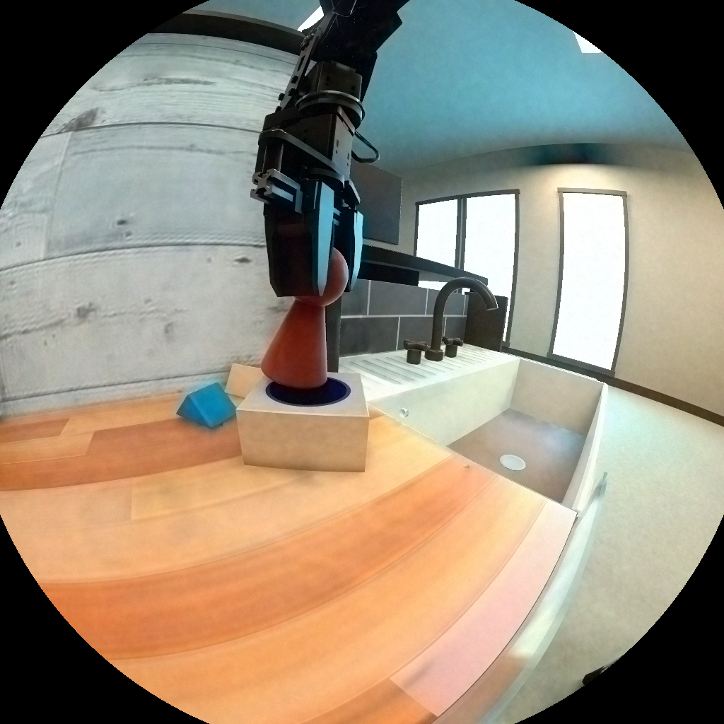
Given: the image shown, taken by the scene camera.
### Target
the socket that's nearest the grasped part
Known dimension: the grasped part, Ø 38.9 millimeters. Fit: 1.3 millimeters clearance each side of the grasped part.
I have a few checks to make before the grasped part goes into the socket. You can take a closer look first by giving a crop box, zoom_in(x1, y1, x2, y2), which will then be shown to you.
zoom_in(180, 260, 350, 430)
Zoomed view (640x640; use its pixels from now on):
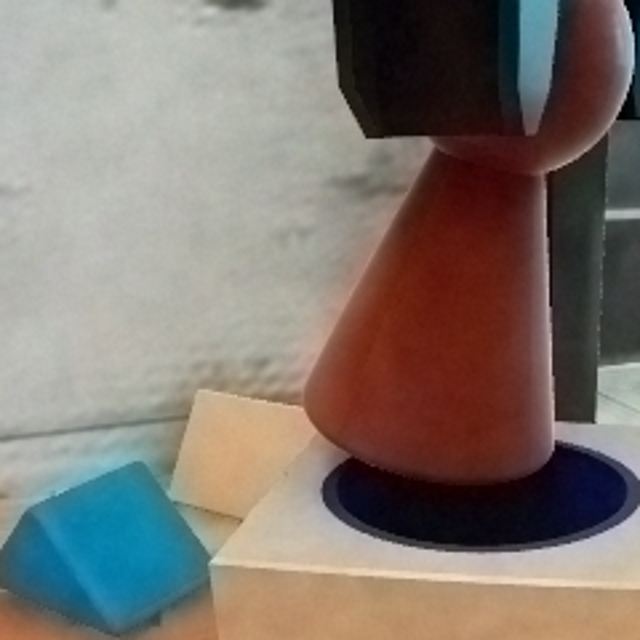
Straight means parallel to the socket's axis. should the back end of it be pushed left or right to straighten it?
left
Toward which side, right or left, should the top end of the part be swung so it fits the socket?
left
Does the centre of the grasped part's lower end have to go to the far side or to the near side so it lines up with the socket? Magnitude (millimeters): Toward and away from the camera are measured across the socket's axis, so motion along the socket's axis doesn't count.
near side, 12.1 mm
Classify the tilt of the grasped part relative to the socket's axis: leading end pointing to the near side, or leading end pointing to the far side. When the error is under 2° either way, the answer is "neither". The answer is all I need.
far side
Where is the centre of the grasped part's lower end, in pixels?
[427, 422]
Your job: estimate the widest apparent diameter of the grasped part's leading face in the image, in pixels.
257 px
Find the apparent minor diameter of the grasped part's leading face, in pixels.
111 px
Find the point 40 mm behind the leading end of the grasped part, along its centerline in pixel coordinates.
[489, 165]
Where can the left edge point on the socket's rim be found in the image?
[336, 484]
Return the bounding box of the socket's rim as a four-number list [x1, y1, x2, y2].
[336, 437, 628, 545]
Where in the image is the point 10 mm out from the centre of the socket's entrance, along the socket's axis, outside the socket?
[482, 417]
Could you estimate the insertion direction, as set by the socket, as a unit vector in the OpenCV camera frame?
[-0.06, 0.96, 0.27]
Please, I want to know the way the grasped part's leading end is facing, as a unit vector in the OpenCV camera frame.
[-0.29, 0.90, 0.33]
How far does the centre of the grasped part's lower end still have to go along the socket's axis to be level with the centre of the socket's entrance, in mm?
5.3 mm
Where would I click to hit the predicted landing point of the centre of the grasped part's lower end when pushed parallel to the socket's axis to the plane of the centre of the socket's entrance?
[428, 455]
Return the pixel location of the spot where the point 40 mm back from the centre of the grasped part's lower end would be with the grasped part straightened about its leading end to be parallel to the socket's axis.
[430, 153]
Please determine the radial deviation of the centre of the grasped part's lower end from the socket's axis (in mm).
14.5 mm
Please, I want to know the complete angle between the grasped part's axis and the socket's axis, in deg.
14.3°
